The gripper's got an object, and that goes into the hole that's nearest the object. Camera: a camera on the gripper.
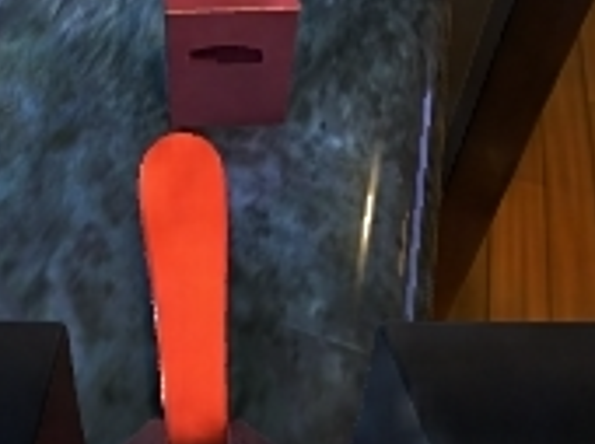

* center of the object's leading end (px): (180, 138)
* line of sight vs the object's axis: 53°
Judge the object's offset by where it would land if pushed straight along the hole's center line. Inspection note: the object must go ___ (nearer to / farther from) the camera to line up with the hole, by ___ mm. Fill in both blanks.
Nearer to, 3 mm
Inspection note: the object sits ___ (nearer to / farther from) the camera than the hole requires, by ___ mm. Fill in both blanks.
Farther from, 3 mm
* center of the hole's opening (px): (225, 55)
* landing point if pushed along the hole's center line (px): (176, 66)
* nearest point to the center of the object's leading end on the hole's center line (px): (234, 126)
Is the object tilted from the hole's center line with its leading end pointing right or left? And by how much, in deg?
0°
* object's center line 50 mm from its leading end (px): (193, 324)
